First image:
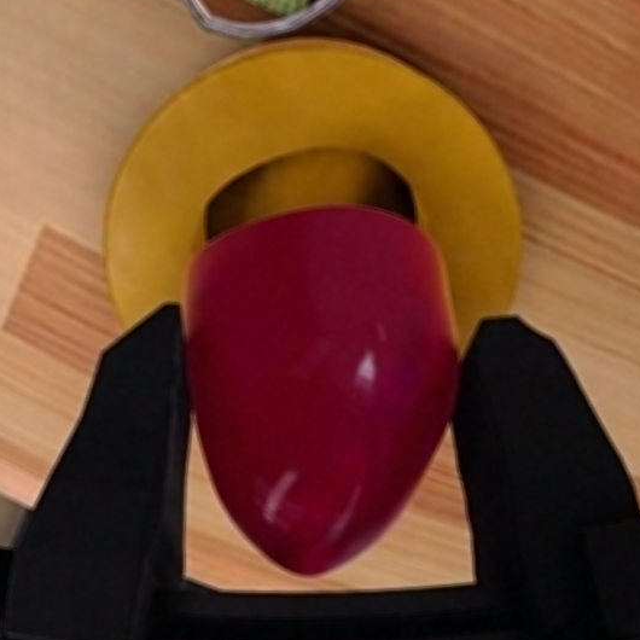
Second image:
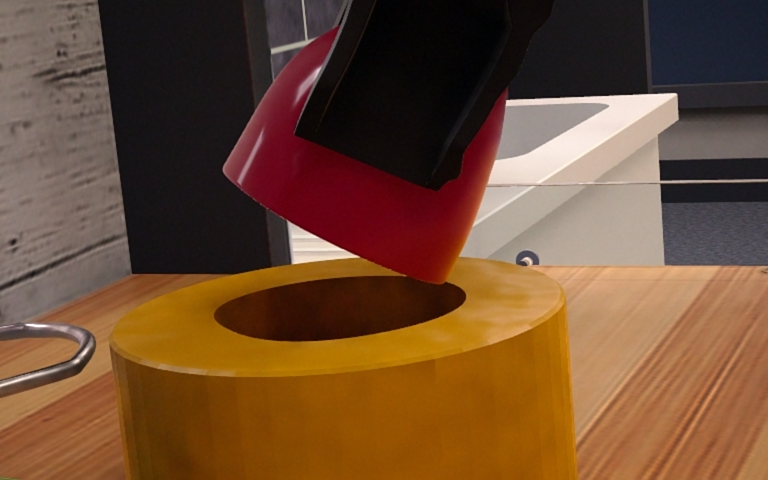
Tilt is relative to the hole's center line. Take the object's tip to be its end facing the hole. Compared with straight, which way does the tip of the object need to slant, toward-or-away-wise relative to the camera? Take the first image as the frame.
Away from the camera
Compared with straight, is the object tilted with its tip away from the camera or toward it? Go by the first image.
It's tilted with its tip toward the camera.
